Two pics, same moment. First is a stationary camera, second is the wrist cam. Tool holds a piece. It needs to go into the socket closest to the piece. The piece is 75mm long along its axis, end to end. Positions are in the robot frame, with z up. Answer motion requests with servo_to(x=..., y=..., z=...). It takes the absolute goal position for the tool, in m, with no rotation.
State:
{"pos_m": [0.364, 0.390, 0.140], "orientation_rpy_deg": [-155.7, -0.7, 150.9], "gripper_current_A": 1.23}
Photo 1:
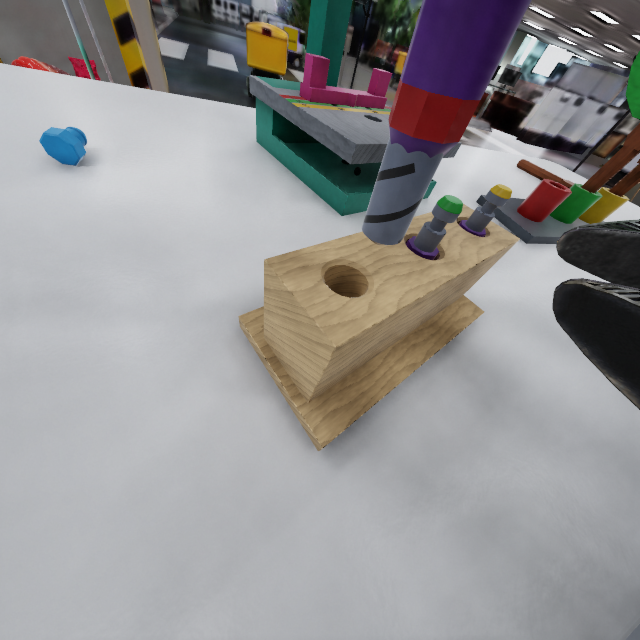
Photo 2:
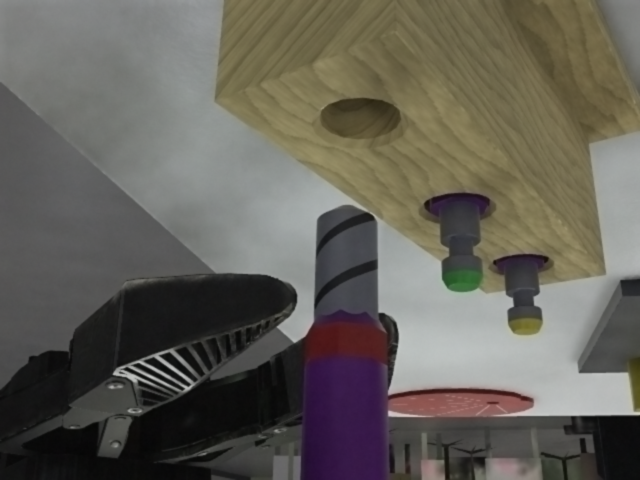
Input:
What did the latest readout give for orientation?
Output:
[-155.7, -0.7, 150.9]
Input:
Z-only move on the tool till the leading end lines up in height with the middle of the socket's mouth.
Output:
servo_to(x=0.364, y=0.390, z=0.123)
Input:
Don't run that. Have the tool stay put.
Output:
servo_to(x=0.364, y=0.390, z=0.140)
